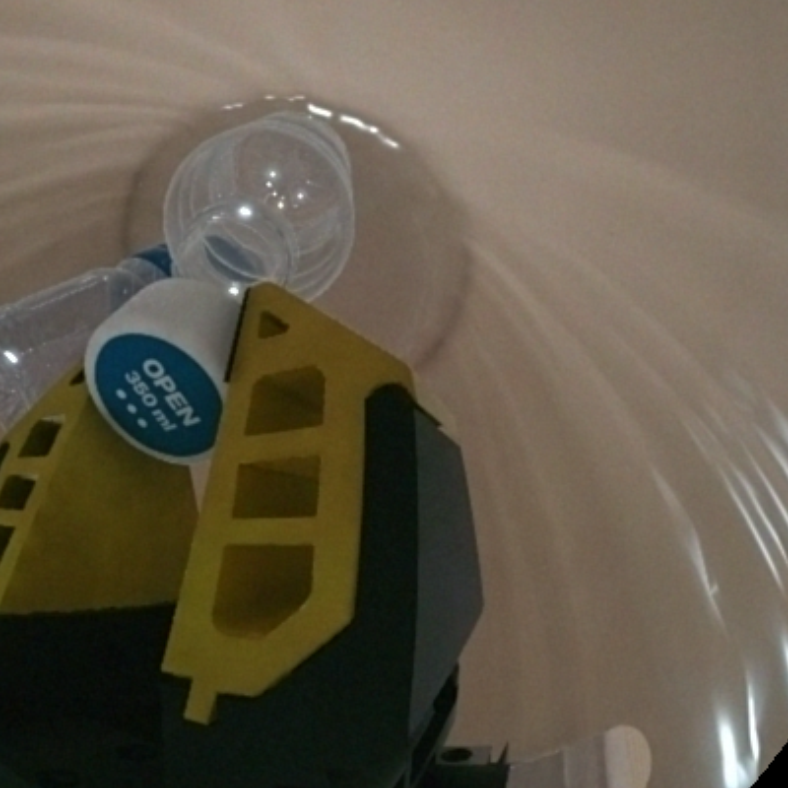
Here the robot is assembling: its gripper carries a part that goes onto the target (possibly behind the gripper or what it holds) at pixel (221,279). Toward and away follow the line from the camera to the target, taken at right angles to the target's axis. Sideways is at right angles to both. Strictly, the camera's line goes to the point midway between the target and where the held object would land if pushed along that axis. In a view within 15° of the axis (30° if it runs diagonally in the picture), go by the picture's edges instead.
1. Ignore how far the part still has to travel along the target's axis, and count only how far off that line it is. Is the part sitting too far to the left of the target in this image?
No
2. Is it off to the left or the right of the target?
right
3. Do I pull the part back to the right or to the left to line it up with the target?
left
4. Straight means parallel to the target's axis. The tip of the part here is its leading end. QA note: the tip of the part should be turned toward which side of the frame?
Left
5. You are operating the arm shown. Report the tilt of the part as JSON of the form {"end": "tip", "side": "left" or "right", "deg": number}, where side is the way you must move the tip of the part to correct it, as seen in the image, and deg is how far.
{"end": "tip", "side": "left", "deg": 7}
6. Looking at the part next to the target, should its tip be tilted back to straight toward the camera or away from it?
Its tip should be tilted back away from the camera.
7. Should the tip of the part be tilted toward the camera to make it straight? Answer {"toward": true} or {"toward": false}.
{"toward": false}
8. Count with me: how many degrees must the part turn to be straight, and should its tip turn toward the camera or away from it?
5 degrees, away from the camera.
